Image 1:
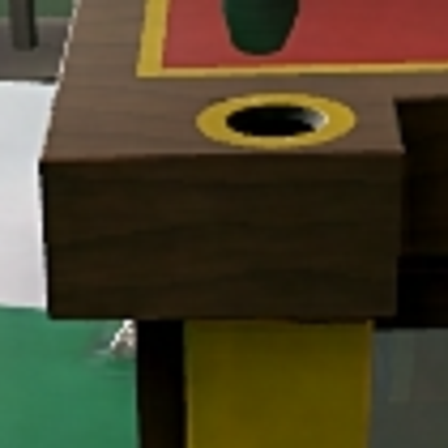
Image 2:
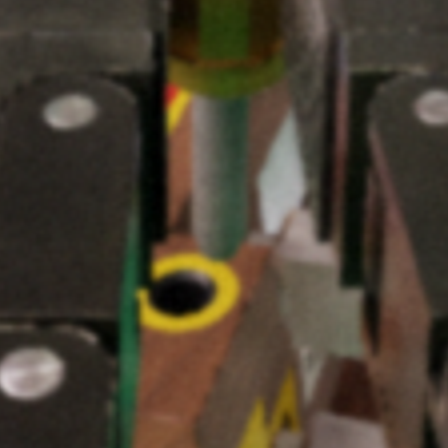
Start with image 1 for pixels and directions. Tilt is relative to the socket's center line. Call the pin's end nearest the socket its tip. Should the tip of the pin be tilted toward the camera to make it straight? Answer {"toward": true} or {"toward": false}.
{"toward": true}

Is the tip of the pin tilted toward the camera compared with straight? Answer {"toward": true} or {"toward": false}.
{"toward": false}

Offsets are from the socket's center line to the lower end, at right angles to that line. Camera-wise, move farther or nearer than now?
Farther

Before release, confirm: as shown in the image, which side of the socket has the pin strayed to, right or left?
Left

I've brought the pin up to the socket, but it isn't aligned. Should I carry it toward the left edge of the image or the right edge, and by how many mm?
The right edge, 1.4 mm
